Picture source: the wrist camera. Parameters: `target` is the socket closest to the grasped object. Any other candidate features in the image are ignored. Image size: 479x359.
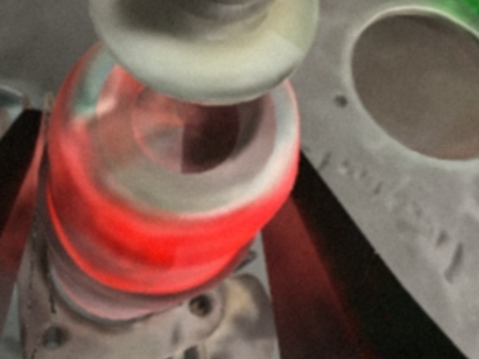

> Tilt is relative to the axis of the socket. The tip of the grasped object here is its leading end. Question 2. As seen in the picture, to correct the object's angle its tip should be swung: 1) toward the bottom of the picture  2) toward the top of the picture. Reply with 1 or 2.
1
